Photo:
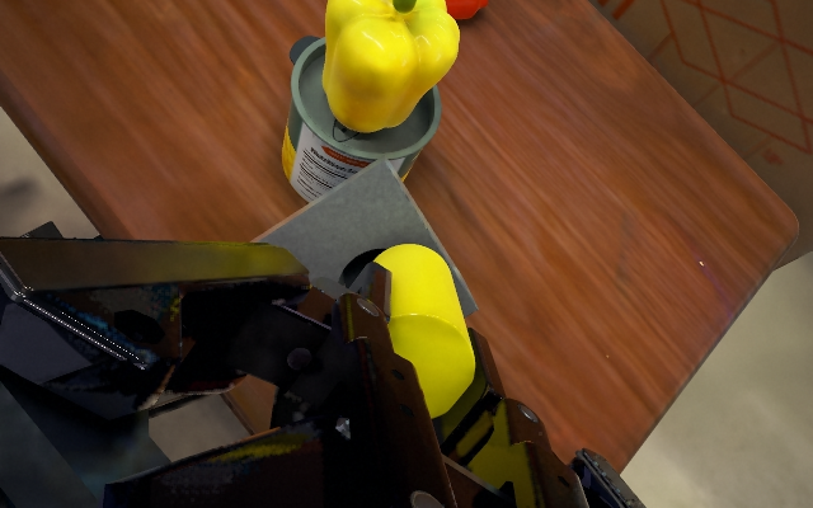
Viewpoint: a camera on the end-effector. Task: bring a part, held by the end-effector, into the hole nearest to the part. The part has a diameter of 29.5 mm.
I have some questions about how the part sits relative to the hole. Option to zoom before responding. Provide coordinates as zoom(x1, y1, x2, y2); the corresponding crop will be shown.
zoom(310, 150, 570, 410)
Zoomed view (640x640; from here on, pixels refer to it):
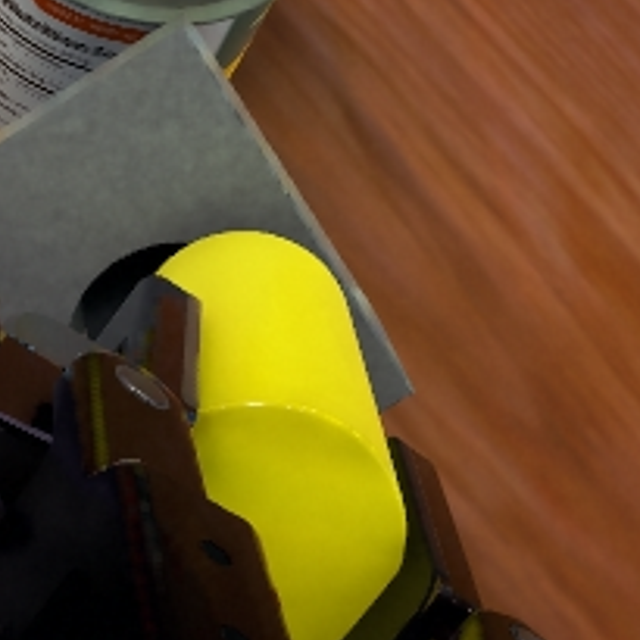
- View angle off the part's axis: 21 degrees
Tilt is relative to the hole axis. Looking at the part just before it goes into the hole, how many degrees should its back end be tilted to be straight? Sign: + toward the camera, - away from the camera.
+5°
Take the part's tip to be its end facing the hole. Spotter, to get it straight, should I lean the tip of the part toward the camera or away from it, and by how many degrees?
Away from the camera, 5°
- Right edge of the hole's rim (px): (294, 348)
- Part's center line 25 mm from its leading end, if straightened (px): (249, 388)
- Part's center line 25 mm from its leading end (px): (247, 405)
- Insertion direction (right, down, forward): [-0.03, -0.21, 0.98]
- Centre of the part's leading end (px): (242, 333)
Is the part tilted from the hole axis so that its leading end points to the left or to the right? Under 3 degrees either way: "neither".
neither
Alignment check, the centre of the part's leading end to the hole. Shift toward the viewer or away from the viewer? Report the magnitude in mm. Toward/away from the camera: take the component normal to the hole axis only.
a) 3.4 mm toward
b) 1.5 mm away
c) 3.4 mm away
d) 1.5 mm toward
c
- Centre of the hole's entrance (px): (180, 353)
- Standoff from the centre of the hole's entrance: 2.9 mm
